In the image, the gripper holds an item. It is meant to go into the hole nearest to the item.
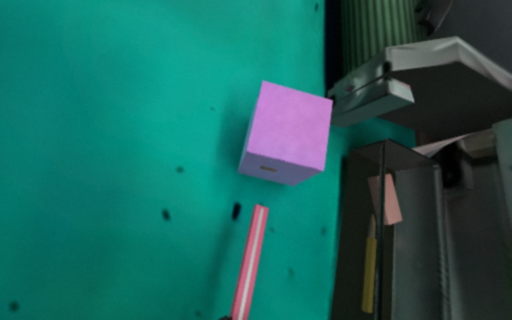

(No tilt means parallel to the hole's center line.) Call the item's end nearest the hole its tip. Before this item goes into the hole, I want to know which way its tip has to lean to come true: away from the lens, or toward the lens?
Toward the lens
